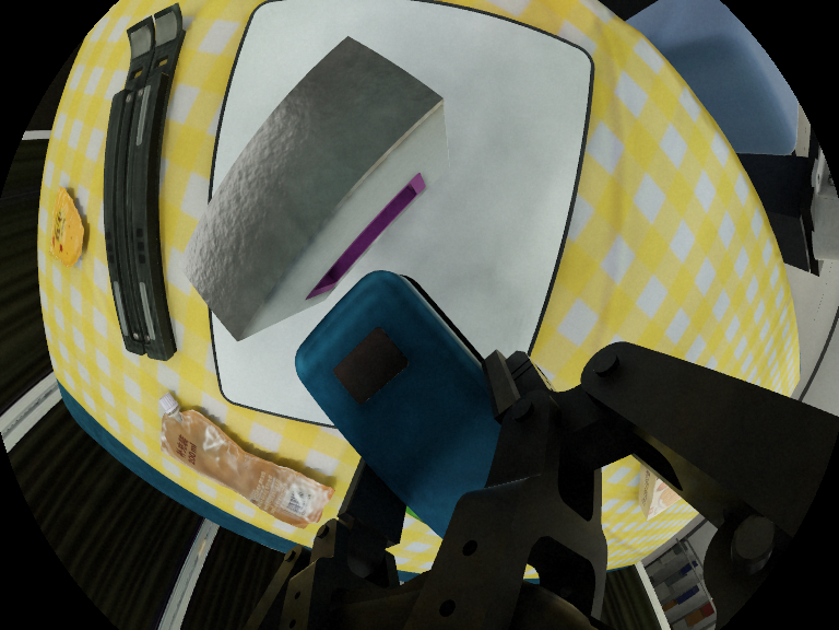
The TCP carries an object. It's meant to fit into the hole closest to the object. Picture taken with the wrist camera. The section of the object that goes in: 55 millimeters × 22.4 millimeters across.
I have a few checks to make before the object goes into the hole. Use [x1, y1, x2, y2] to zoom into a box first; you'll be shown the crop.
[120, 130, 590, 600]
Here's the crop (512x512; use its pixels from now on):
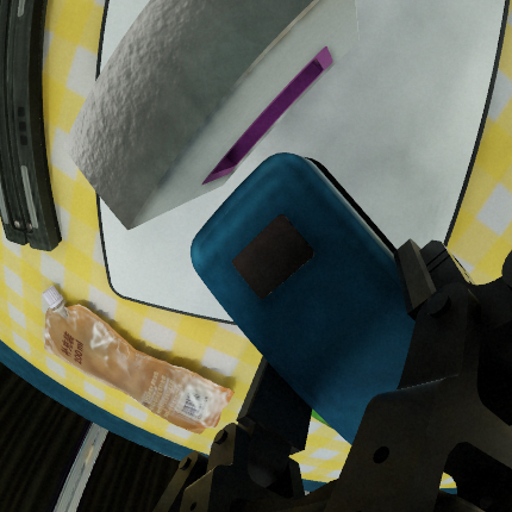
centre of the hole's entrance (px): (268, 118)
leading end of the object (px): (241, 197)
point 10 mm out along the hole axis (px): (287, 136)
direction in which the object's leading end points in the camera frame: [-0.65, -0.75, 0.14]
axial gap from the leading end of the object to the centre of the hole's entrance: 14.8 mm
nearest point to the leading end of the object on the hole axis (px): (296, 145)
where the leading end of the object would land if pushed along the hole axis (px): (212, 167)

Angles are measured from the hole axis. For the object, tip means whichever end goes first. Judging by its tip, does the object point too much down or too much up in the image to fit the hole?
up

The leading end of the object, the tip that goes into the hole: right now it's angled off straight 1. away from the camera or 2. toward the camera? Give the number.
1

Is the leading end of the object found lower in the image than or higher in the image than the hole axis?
lower

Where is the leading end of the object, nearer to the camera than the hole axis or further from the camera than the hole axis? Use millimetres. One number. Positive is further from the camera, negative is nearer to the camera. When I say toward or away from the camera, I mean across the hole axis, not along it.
-8.3

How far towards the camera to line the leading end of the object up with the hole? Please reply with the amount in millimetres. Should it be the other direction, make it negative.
-8.3

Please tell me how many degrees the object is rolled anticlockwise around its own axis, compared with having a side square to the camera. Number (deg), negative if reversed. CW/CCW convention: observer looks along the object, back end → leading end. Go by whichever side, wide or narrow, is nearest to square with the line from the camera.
25
